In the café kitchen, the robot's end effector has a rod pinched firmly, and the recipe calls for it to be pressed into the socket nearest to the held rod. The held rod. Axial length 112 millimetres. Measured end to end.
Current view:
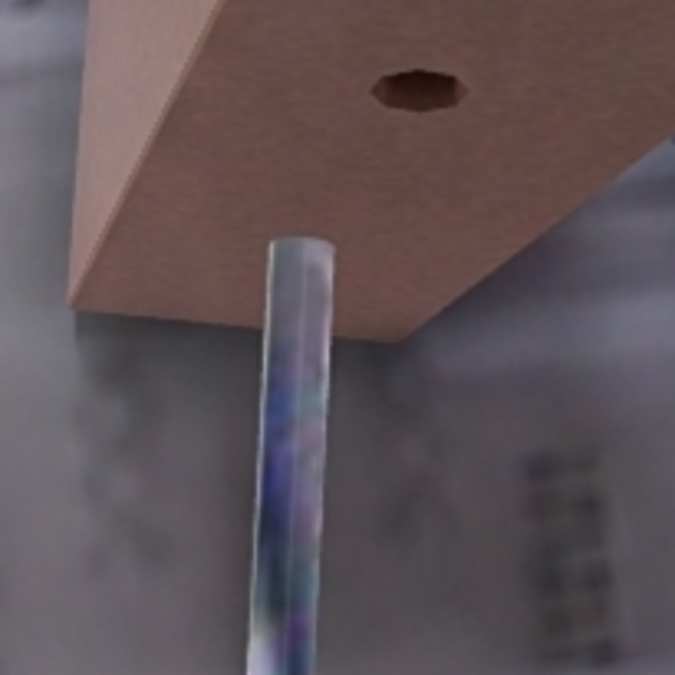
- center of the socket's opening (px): [419, 91]
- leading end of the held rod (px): [301, 245]
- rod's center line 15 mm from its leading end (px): [291, 445]
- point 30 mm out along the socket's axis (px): [417, 497]
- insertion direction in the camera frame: [0.03, -0.99, 0.15]
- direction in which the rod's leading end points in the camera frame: [0.05, -1.00, 0.06]
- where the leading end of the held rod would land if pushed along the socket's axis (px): [304, 121]

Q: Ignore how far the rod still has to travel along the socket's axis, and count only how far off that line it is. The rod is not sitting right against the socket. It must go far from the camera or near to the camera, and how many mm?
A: Near to the camera, by 5.6 mm.

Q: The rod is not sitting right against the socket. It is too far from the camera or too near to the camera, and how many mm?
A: Too far from the camera, by 5.6 mm.

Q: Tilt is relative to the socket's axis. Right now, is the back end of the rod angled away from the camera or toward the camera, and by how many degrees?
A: Away from the camera, 5 degrees

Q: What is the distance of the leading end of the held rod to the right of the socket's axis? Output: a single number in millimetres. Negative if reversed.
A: -8.5

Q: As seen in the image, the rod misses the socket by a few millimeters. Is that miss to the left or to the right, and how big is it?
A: To the left, 8.5 mm

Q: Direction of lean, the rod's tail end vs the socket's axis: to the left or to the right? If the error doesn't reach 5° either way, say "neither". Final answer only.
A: neither

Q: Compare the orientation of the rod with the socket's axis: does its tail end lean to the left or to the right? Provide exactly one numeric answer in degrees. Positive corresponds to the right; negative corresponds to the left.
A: -2
